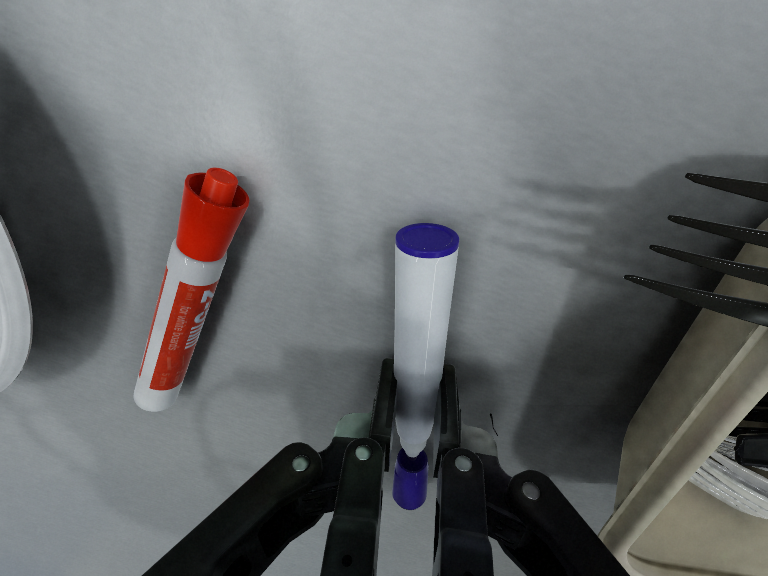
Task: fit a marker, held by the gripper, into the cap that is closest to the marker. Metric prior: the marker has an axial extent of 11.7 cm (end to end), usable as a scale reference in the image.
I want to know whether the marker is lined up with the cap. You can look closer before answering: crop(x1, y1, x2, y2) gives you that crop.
crop(360, 400, 460, 500)
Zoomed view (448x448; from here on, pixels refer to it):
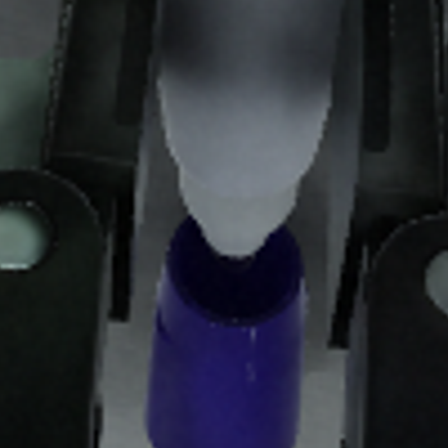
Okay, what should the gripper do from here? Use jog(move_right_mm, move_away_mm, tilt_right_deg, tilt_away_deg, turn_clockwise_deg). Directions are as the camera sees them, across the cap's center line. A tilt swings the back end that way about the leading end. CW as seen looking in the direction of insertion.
jog(-0.2, 0.0, 1, 2, 0)
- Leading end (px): (236, 260)
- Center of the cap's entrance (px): (234, 261)
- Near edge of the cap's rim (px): (229, 318)
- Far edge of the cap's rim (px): (239, 209)
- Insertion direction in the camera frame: [-0.01, 0.84, 0.55]
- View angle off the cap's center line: 32 degrees
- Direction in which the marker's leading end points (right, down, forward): [0.00, 0.82, 0.58]
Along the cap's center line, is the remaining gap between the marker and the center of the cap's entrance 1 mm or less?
Yes
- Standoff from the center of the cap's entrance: 0 mm
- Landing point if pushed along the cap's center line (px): (236, 261)
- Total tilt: 2 degrees
